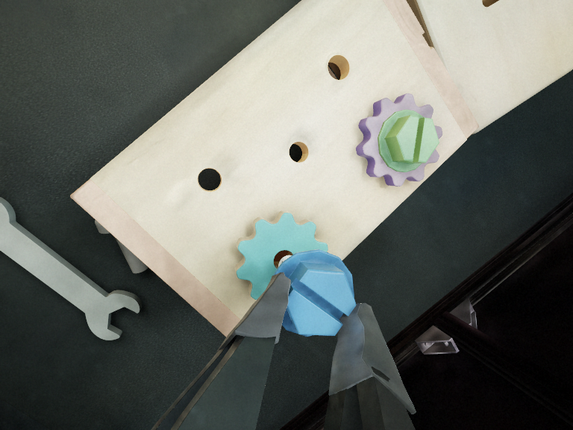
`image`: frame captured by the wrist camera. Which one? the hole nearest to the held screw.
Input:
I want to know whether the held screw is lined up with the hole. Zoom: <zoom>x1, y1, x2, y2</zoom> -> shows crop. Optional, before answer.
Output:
<zoom>250, 210, 350, 310</zoom>
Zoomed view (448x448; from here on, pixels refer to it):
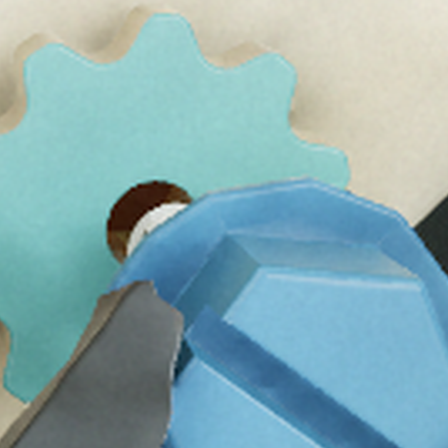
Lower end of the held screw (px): [171, 244]
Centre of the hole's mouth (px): [153, 228]
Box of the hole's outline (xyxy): [106, 181, 200, 275]
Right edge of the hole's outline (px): [200, 225]
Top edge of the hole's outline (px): [153, 181]
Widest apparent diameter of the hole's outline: 97 px
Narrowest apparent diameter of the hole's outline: 90 px
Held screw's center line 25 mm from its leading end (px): [221, 299]
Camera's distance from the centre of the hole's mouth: 17.2 cm
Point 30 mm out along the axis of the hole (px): [223, 310]
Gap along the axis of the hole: 3 mm
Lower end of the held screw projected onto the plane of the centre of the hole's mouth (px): [164, 236]
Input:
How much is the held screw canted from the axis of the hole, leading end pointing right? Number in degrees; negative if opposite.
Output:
3
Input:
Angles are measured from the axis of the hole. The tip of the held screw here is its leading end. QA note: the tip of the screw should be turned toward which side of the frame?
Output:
Left
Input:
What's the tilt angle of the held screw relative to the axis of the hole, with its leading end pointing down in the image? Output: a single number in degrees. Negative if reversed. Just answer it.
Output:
4
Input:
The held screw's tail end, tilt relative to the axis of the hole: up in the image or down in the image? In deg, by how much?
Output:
4° up
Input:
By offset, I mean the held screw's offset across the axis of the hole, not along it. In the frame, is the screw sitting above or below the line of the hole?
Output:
Below
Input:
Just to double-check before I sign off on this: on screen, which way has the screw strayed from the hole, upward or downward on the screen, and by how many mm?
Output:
Downward, 1 mm
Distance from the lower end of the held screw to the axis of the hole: 2 mm
